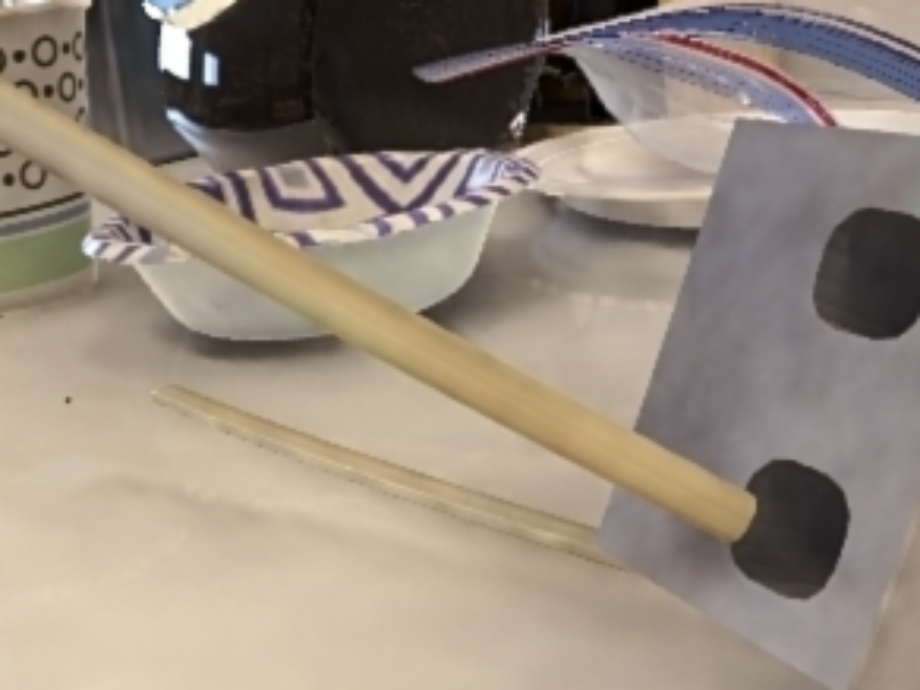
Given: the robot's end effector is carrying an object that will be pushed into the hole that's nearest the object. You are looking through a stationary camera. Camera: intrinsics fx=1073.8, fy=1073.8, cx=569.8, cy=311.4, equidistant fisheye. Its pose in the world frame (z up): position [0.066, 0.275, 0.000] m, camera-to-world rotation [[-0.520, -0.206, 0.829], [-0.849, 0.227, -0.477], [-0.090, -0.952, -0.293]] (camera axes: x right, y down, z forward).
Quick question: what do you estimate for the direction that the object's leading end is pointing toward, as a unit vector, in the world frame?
[-0.23, -0.74, -0.63]
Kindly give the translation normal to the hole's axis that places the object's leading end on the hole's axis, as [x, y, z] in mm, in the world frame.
[-3.5, -0.4, 0.3]
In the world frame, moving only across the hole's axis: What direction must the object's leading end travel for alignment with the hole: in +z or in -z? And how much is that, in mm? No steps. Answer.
0.3 mm +z
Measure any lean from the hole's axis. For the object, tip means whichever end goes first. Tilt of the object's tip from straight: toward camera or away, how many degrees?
Toward, 13°
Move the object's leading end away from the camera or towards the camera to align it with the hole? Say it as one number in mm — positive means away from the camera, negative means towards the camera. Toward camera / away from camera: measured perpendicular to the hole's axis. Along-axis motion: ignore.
-3.6
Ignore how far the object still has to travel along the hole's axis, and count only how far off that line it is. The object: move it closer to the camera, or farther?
Closer
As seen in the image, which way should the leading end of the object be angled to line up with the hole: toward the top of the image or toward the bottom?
top
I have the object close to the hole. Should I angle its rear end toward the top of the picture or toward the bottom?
Bottom
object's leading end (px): [734, 515]
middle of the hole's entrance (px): [787, 529]
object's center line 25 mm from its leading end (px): [461, 369]
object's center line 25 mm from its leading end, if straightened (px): [469, 464]
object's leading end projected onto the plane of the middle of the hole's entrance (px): [754, 519]
